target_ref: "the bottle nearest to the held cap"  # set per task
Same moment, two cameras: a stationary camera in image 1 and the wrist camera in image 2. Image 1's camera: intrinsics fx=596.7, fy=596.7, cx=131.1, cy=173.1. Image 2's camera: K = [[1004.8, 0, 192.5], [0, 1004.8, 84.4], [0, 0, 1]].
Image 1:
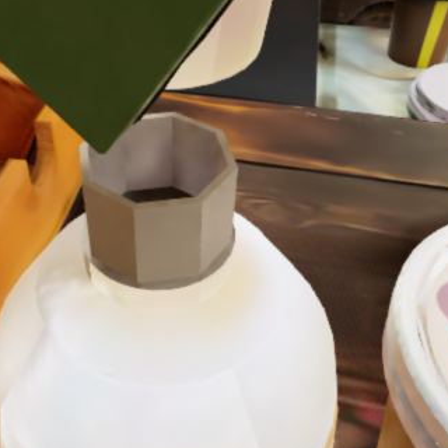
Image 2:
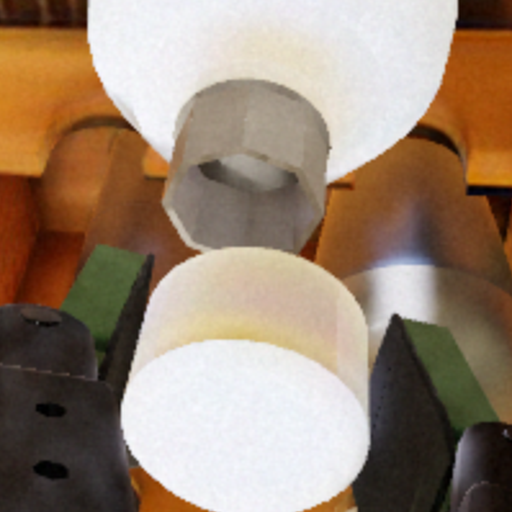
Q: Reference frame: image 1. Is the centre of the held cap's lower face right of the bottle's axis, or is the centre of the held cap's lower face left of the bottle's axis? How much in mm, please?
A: left, 1.7 mm
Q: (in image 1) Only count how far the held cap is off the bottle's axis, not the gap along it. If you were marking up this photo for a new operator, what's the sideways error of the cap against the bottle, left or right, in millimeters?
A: Left, 1.7 mm
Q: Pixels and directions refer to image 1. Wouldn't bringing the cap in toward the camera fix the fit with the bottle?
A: No
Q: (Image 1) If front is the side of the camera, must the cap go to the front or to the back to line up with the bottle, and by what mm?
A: To the back, 4.1 mm.
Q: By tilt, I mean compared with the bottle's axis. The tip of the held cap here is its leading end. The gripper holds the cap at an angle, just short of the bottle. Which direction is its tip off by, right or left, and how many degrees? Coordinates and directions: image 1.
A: Left, 7 degrees
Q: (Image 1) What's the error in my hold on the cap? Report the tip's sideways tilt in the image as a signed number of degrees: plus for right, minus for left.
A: -7°
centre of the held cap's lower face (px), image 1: (140, 24)
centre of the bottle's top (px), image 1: (155, 156)
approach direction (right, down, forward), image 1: [0.04, 0.78, 0.63]
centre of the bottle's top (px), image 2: (242, 208)
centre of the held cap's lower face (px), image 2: (255, 334)
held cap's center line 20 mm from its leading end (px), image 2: (241, 441)
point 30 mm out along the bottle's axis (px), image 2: (222, 351)
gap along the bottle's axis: 25.9 mm
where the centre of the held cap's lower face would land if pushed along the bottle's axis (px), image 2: (268, 213)
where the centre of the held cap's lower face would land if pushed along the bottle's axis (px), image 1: (146, 171)
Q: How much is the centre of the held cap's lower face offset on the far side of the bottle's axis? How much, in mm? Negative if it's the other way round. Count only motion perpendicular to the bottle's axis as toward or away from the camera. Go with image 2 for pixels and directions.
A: 0.2
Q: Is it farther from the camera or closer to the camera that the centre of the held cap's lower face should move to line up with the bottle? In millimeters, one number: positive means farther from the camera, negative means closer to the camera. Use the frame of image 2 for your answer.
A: -0.2
